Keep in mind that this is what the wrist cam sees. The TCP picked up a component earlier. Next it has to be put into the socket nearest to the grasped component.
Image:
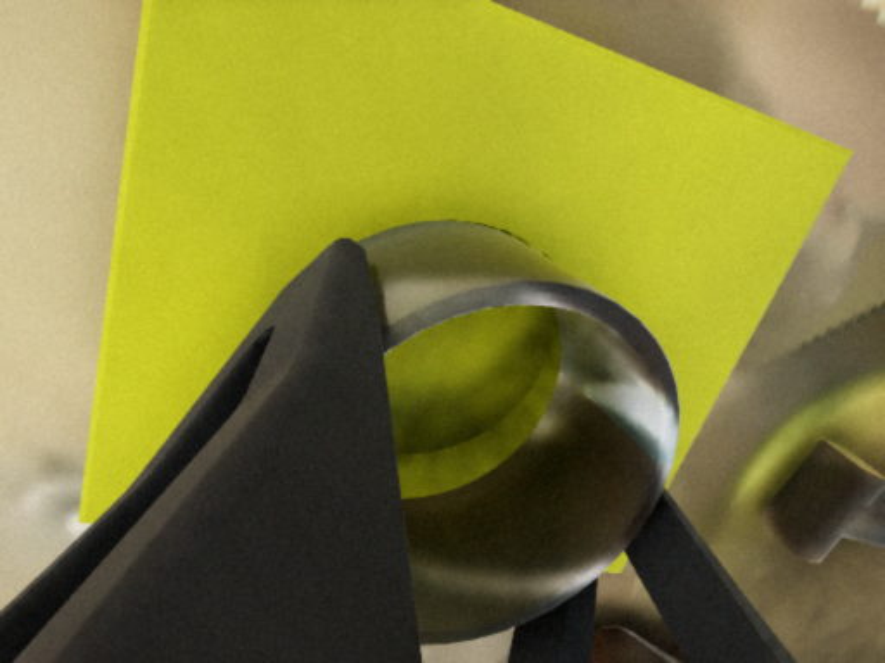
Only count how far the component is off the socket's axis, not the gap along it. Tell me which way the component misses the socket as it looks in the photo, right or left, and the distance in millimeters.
Left, 1.1 millimeters
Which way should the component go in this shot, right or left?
It should go right.
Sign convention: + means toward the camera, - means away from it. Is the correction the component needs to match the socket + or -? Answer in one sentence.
The correction is -.
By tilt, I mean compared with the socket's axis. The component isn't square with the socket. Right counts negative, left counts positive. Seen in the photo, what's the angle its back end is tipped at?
-5.7°
